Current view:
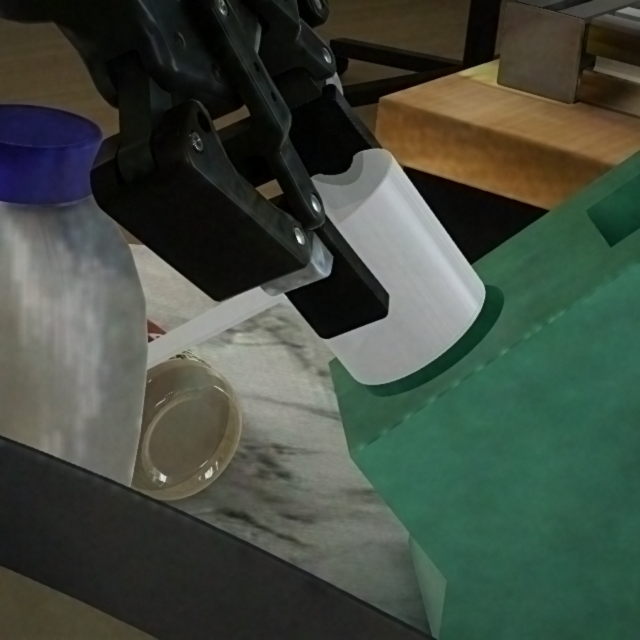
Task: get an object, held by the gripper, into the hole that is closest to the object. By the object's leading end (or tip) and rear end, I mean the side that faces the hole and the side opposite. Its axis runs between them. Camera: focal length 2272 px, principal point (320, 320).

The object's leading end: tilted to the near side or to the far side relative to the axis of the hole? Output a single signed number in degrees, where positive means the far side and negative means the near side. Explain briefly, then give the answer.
If it were straight, the object would be seen about 68° from end-on
It's seen about 66° from end-on
Its rear end leans 68 - 66 = 2° to the near side, so its leading end points to the far side
Answer: 2

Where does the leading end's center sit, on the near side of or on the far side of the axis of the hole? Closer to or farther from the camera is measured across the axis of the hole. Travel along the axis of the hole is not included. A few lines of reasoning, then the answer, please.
Leading end at (419, 332), hole at (433, 340)
Gap along the axis ≈ 2.1 mm
Pushed straight in, it lands at (423, 337)
Its miss has a component of 7.7 px to the far side
Scale that way ≈ 1.34 px/mm
Offset = 7.7 / 1.34 = 5.7 mm
Answer: Far side

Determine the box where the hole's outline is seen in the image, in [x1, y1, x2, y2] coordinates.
[365, 285, 504, 396]

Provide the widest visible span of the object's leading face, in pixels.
160 px

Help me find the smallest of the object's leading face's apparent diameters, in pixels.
63 px

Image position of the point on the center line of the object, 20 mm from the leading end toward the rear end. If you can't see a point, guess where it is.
(380, 280)

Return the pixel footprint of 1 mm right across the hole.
3.6

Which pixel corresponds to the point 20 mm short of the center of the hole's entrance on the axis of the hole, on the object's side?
(394, 286)

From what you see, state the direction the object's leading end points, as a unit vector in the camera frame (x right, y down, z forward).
[0.56, 0.74, 0.37]

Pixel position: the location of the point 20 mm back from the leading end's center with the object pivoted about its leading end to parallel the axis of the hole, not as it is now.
(380, 279)
